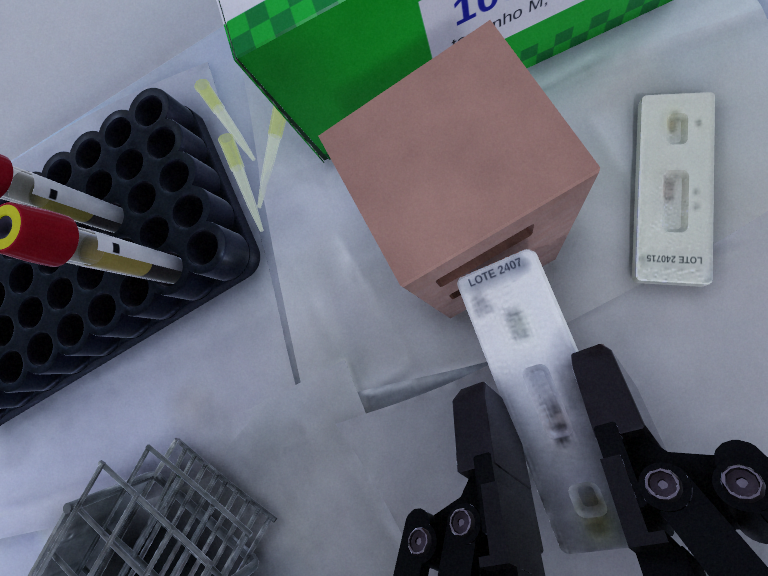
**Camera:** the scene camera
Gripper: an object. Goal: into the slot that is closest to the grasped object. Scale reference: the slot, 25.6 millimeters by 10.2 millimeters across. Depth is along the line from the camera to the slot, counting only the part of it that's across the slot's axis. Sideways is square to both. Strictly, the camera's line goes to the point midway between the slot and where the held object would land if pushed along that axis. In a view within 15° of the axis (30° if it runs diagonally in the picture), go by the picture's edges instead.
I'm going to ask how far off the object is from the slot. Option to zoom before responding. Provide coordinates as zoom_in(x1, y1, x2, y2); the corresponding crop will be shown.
zoom_in(348, 156, 768, 576)
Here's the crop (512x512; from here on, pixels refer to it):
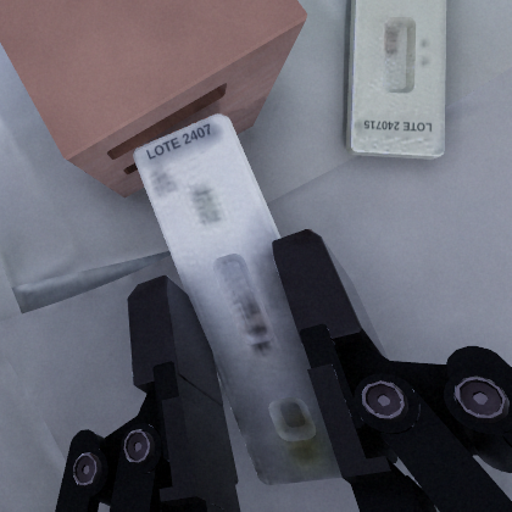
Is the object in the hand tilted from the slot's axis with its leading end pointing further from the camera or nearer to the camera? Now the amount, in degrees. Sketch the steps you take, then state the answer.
If it were straight, the object would be seen about 79° from end-on
It's seen about 82° from end-on
Its back end leans 82 - 79 = 3° further from the camera, so its leading end points nearer to the camera
Answer: nearer, 3°
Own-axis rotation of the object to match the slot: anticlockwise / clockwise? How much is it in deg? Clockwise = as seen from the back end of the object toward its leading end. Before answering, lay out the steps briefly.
Across its leading end, its midline runs from x=133, y=150 to x=224, y=111
Matched to the slot, that would run from x=130, y=149 to x=225, y=112
So it's rolled about 16° anticlockwise
Answer: clockwise, 16°
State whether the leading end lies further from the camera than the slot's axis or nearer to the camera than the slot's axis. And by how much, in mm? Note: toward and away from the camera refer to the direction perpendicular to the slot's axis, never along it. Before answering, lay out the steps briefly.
Leading end at x=177, y=131, slot at x=166, y=123
Gap along the axis ≈ 1.6 mm
Pushed straight in, it lands at x=173, y=125
Its miss has a component of 4.8 px further from the camera
Scale that way ≈ 1.02 px/mm
Offset = 4.8 / 1.02 = 4.7 mm
Answer: further, 4.7 mm
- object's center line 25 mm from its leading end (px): x=225, y=249
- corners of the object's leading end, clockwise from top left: x=129, y=150, x=222, y=110, x=226, y=111, x=137, y=150
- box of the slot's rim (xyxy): [105, 81, 227, 160]
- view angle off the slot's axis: 78°
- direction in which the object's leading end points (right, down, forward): [-0.33, -0.93, 0.18]
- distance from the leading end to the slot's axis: 4.7 mm
